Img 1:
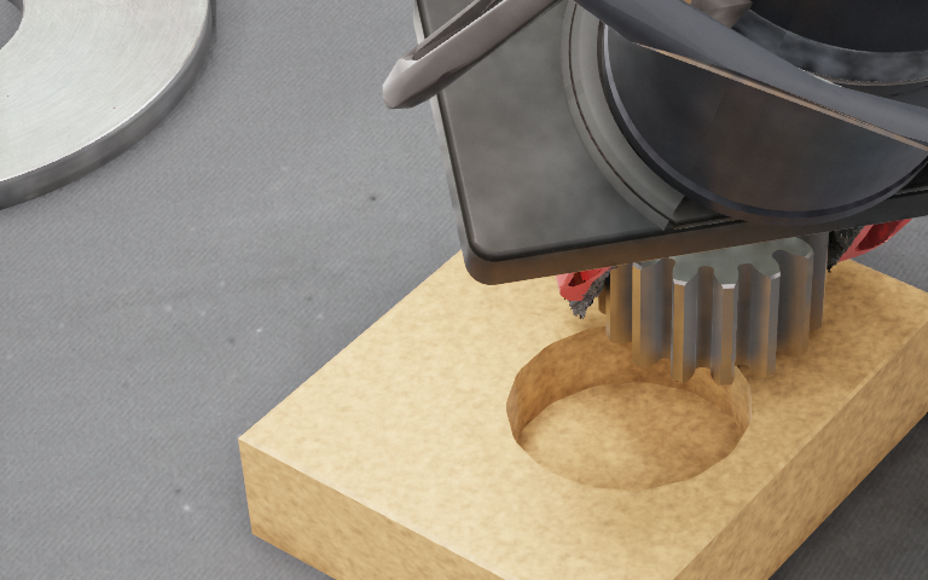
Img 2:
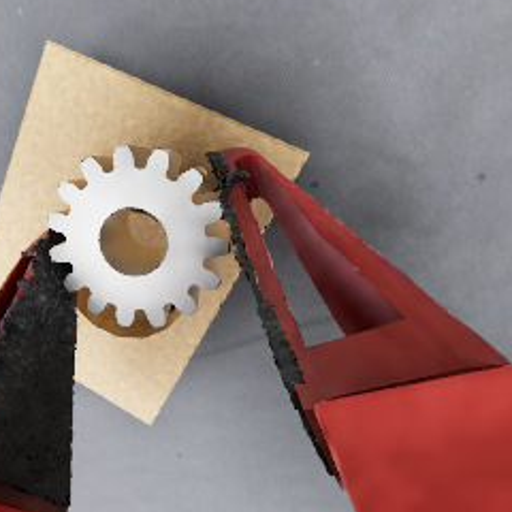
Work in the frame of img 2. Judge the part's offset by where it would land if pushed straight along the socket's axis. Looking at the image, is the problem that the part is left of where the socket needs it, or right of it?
It's right of it.
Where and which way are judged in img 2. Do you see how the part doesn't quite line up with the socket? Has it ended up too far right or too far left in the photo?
It's ended up too far right.
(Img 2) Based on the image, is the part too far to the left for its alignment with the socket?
No
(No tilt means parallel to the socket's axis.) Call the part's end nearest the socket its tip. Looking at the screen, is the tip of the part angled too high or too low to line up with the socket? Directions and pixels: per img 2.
Too high
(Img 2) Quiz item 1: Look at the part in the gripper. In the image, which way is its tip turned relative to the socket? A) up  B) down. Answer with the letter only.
A
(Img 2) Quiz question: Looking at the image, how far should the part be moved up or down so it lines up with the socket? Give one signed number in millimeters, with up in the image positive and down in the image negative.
-20.4 mm
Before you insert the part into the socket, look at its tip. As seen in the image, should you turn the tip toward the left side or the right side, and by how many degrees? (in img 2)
The right side, 2.0 degrees
